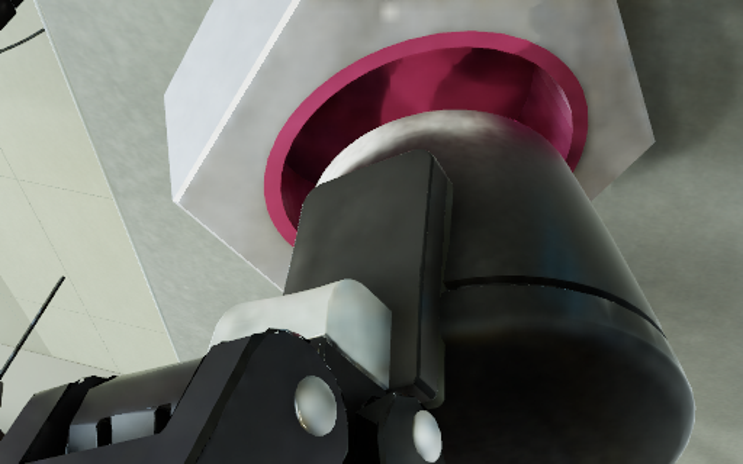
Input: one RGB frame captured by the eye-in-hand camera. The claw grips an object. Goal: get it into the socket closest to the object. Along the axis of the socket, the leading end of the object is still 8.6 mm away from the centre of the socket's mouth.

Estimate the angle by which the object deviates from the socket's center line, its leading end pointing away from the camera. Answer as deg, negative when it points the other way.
9

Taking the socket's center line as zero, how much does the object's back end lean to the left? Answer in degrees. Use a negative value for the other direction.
7

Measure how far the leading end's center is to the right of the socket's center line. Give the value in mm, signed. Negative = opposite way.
-1.0

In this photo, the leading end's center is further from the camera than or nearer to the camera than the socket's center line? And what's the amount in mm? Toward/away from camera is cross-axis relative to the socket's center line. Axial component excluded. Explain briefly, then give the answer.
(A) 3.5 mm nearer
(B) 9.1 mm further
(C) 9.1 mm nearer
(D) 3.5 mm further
Leading end at [440, 216], socket at [429, 171]
Gap along the axis ≈ 8.6 mm
Pushed straight in, it lands at [428, 184]
Its miss has a component of 11.8 px further from the camera
Scale that way ≈ 3.37 px/mm
Offset = 11.8 / 3.37 = 3.5 mm
=> D
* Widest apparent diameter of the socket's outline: 303 px
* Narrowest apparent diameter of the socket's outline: 202 px
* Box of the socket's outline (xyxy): [281, 47, 572, 265]
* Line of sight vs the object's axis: 44 deg
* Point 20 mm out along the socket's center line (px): [459, 251]
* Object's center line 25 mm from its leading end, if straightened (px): [481, 325]
